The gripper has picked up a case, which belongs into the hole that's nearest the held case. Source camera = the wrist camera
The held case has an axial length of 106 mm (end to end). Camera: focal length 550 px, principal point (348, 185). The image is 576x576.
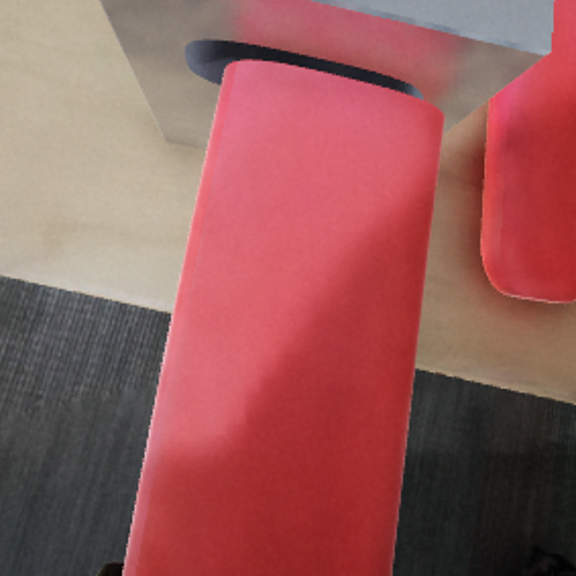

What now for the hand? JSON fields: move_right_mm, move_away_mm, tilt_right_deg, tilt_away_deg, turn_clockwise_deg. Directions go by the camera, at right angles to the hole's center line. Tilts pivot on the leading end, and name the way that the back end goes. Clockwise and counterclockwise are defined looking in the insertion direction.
{"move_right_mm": -6.3, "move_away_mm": 2.8, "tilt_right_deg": 0, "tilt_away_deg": 7, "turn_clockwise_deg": 0}
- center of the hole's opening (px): (305, 83)
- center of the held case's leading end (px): (335, 103)
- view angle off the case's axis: 62°
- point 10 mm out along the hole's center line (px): (297, 130)
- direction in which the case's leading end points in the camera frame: [0.13, -0.93, 0.34]
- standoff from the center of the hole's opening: 4.2 mm
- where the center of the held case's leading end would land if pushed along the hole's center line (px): (338, 82)
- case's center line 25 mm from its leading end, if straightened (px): (315, 231)
